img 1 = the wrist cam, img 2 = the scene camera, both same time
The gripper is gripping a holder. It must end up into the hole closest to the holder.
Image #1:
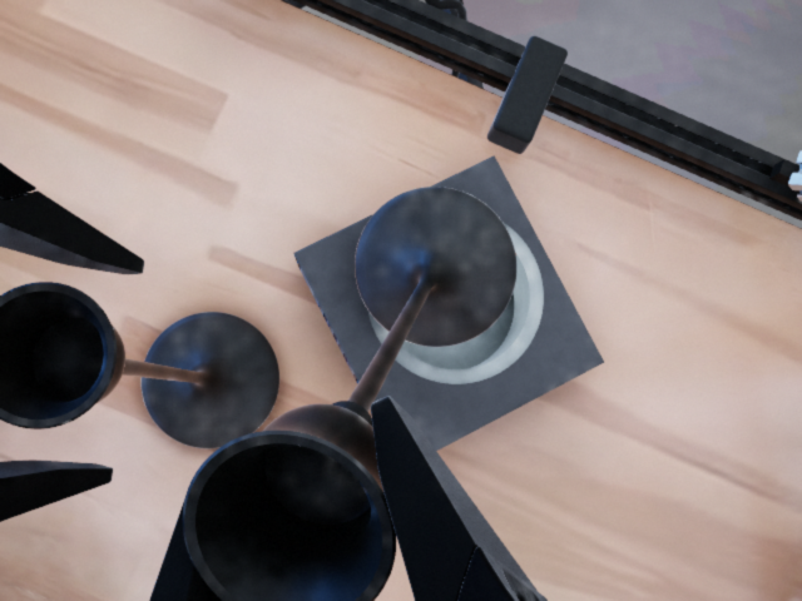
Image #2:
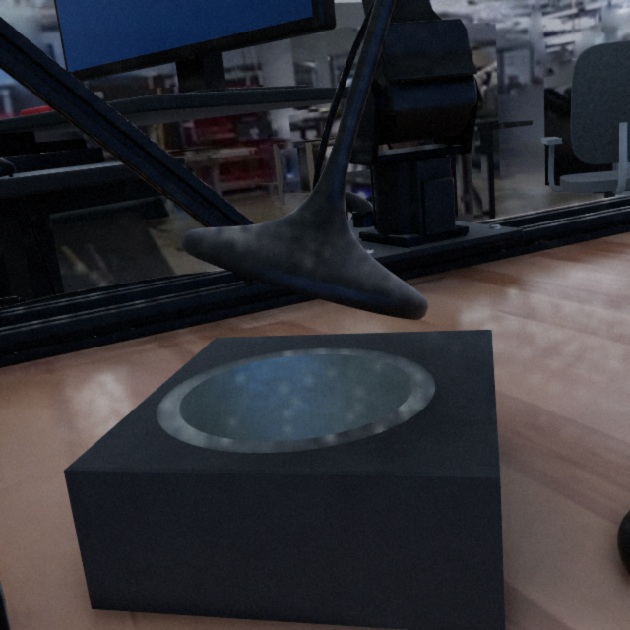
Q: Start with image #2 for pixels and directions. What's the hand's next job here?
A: Tilt the holder's tail end 22 degrees left and 7 degrees toward the camera, pivoting on its leading end. Shift the holder 5.5 mm left and 14.3 mm away from the camera. Then slide it straight in.
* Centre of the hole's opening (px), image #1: [455, 294]
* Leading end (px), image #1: [435, 267]
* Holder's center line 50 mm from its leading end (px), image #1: [422, 290]
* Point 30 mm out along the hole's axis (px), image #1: [464, 285]
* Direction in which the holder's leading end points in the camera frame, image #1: [0.14, -0.22, 0.97]
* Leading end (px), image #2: [303, 282]
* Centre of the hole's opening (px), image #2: [296, 391]
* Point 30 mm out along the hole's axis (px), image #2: [285, 297]
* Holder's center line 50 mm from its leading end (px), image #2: [355, 104]
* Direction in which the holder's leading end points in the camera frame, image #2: [-0.28, 0.95, 0.12]
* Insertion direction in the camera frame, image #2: [0.09, 0.96, 0.26]
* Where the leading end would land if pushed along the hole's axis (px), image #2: [316, 406]
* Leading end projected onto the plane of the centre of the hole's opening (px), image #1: [426, 279]

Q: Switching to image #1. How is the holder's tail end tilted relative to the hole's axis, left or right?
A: Left

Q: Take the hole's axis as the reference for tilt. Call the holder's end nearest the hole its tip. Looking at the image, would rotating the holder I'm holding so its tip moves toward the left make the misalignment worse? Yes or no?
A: No

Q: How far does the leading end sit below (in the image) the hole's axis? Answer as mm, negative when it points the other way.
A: -6.8

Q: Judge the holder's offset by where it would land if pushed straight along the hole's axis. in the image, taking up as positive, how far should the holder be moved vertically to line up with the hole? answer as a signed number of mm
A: -6.8 mm
